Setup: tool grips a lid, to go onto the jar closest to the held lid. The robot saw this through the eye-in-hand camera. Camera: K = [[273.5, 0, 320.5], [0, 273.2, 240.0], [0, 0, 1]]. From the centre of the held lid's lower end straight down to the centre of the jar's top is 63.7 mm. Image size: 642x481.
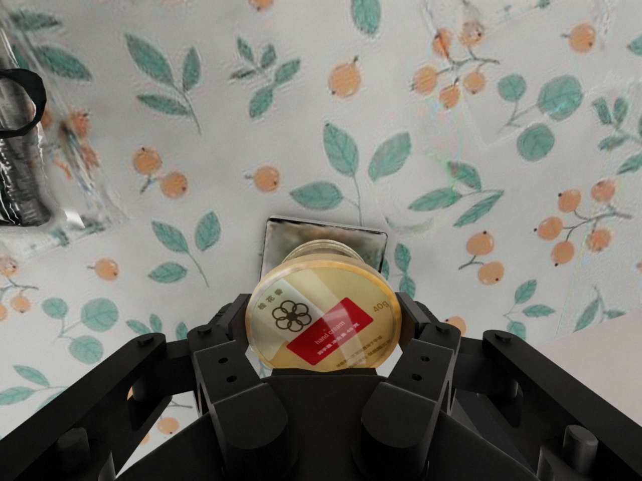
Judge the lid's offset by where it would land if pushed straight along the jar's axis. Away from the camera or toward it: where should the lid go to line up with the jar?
Away from it

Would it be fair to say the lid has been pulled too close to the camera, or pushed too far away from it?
pulled

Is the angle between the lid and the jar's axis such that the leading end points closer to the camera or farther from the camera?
closer

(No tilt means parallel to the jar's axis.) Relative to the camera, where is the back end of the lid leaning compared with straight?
Away from the camera

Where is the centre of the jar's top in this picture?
(323, 292)

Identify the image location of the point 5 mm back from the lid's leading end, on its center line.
(323, 327)

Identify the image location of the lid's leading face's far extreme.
(325, 373)

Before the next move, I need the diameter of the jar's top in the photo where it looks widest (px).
98

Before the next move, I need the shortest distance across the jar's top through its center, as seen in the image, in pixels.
93

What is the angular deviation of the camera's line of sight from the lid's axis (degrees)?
40

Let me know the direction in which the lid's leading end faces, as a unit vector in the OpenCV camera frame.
[0.00, -0.41, 0.91]

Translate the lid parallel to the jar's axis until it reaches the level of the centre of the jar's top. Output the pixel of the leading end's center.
(322, 280)

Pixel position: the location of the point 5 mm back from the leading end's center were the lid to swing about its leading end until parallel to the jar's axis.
(323, 324)
